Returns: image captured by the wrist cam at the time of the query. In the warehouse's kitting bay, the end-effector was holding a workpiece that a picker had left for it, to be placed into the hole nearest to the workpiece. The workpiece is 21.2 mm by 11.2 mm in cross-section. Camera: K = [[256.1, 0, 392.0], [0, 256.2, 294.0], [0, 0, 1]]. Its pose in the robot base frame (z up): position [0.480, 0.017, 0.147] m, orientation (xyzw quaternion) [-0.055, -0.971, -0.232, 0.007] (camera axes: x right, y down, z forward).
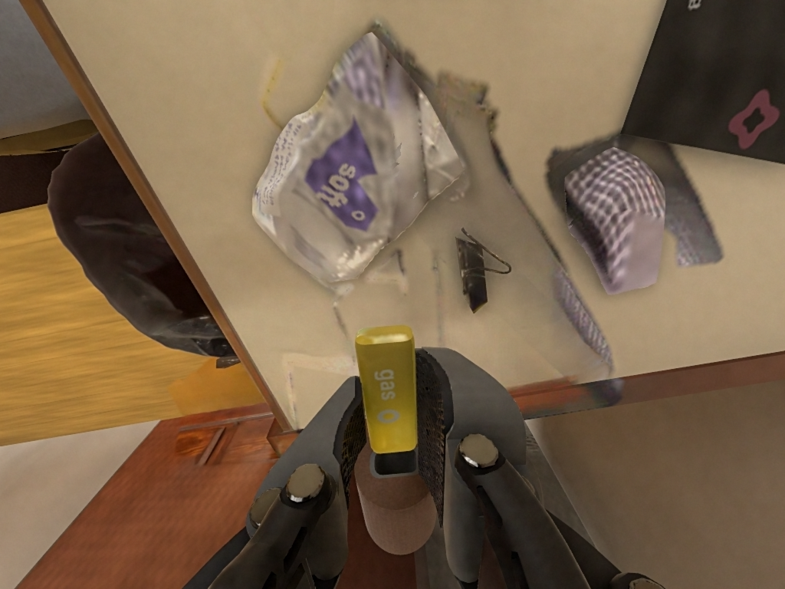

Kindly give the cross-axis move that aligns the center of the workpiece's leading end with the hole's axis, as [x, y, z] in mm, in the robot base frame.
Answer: [0.3, 0.0, -6.6]
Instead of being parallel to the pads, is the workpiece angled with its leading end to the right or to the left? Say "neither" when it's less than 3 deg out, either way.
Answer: neither
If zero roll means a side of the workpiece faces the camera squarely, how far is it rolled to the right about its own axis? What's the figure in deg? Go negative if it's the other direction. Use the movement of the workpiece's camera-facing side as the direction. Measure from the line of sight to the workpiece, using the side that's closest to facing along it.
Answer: -1
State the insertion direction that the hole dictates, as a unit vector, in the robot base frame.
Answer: [0.04, 1.00, 0.00]
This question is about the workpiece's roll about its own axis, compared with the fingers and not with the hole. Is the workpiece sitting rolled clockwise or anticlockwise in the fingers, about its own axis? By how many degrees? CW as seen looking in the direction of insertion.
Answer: 0 deg
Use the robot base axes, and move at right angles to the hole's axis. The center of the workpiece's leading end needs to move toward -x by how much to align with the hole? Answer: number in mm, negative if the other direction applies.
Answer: -0.3
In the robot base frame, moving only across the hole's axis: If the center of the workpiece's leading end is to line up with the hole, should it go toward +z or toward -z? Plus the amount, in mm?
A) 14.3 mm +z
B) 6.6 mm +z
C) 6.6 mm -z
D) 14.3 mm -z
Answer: C
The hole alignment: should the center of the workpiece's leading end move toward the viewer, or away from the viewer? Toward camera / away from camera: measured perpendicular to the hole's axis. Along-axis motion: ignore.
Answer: away
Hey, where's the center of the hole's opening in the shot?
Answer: (395, 461)
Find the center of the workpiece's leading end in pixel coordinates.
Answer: (394, 442)
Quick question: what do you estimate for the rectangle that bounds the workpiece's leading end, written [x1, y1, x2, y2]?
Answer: [371, 430, 416, 455]
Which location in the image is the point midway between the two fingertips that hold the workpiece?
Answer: (388, 380)
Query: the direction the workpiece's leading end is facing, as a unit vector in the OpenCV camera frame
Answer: [0.06, 0.89, 0.44]
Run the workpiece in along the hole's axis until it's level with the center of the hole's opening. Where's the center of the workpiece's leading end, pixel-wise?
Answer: (397, 474)
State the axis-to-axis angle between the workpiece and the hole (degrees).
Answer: 0 deg
